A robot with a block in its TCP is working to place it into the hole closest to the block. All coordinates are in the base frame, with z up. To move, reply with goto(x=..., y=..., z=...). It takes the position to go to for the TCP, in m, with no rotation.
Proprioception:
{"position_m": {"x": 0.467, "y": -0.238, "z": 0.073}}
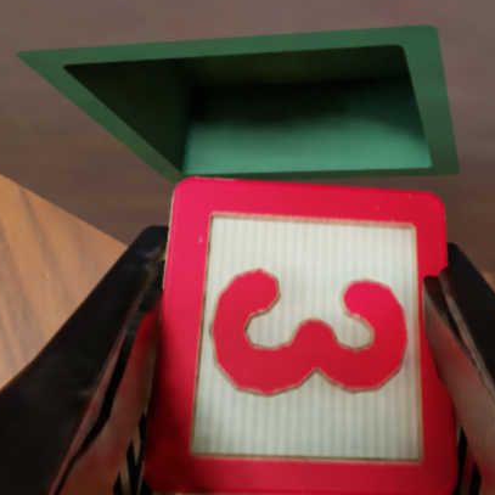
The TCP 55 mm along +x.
goto(x=0.522, y=-0.238, z=0.073)
